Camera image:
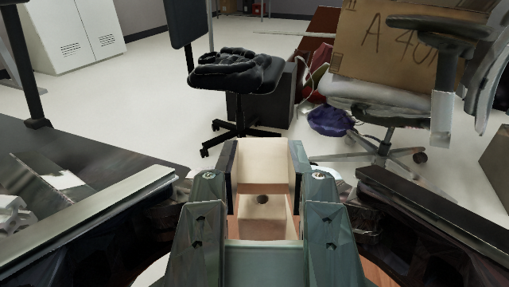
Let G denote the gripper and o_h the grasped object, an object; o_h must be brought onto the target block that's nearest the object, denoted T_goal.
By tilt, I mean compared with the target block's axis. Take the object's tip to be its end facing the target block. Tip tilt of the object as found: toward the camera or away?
As found, the tip is tilted 21° away from the camera.

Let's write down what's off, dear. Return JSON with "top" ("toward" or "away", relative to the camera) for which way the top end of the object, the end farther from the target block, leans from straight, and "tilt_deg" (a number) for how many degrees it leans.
{"top": "toward", "tilt_deg": 21}

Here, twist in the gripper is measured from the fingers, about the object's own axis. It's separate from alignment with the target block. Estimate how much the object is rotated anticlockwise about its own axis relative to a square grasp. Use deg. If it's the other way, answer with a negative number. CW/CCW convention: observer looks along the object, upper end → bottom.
1

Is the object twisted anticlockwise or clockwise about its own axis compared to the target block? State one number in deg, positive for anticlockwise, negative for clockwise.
1

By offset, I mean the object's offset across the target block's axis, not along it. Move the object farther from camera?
No

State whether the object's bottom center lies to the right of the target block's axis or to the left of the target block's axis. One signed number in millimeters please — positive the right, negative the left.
0

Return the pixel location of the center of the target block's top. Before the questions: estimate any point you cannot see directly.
(262, 198)

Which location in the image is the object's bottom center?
(262, 171)

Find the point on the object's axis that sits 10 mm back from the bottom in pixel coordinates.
(262, 162)

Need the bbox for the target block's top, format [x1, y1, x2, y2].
[236, 181, 287, 219]

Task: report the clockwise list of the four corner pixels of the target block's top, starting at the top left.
(240, 181), (284, 181), (287, 219), (236, 218)

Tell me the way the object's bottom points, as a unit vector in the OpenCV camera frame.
[0.02, 0.56, 0.83]

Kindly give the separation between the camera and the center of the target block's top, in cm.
16.5 cm

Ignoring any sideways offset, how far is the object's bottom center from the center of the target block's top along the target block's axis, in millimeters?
21 mm

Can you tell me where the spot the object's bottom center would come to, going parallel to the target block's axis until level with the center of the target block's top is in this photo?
(262, 196)

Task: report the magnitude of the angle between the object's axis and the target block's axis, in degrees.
21
